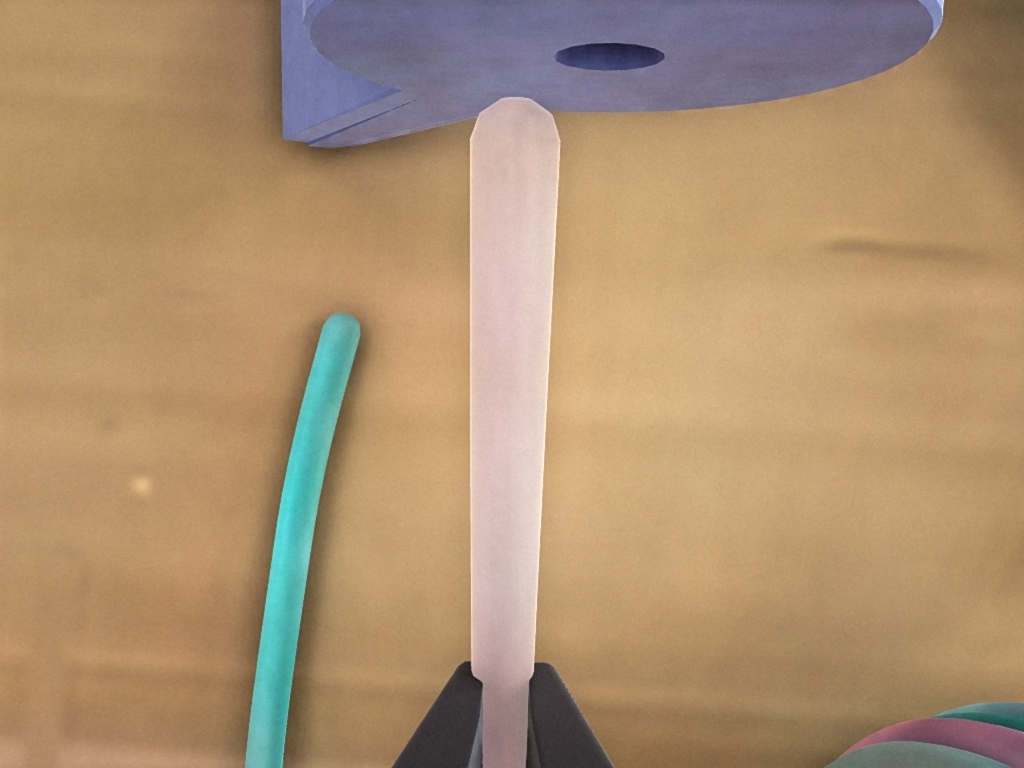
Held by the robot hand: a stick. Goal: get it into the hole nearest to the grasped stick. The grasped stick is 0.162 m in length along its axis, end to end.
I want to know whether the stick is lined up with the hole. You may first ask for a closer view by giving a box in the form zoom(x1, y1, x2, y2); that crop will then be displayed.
zoom(200, 0, 790, 590)
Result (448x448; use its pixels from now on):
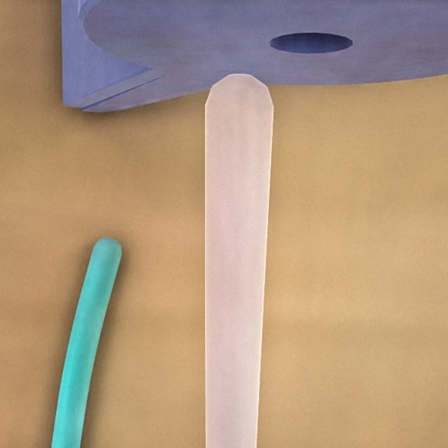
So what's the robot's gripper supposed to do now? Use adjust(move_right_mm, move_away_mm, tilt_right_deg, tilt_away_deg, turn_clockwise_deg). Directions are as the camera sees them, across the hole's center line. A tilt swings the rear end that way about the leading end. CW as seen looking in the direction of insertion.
adjust(7.9, 5.2, 1, -22, 0)
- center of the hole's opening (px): [310, 43]
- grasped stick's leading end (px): [240, 75]
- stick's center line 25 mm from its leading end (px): [236, 275]
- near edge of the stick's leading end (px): [238, 81]
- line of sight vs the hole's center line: 76°
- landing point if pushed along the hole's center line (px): [240, 31]
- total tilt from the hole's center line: 22°
